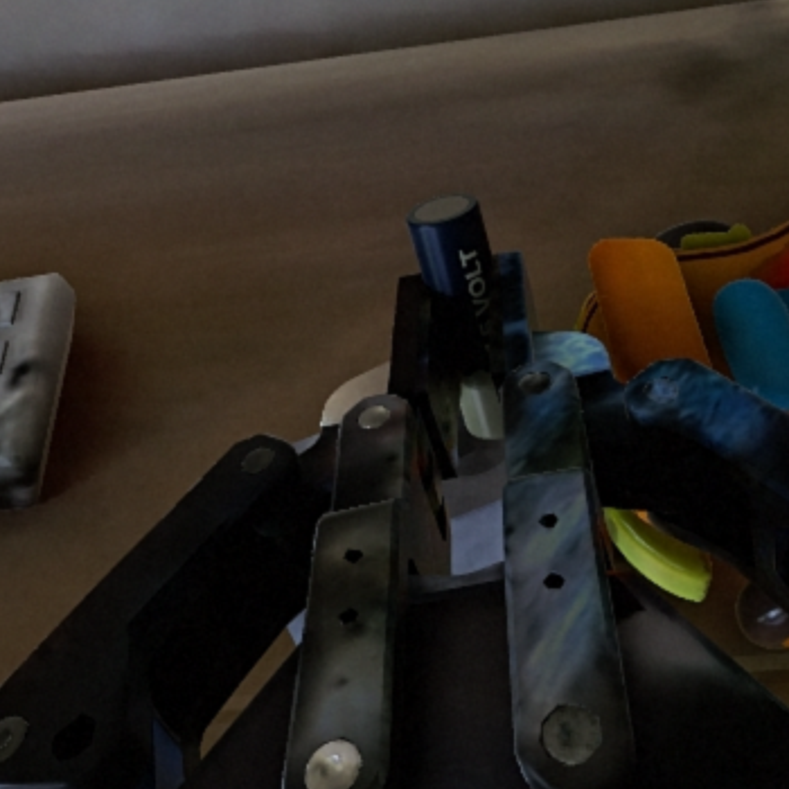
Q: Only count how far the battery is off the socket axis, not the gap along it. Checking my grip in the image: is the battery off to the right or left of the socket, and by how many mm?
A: Right, 7.1 mm
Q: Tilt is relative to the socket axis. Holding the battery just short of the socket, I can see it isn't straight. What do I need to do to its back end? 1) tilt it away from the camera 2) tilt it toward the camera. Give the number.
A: 2
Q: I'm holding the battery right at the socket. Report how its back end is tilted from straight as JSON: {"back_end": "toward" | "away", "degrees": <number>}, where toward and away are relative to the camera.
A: {"back_end": "away", "degrees": 5.1}
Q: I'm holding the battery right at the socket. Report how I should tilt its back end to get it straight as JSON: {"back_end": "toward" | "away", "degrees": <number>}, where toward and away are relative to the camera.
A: {"back_end": "toward", "degrees": 5.1}
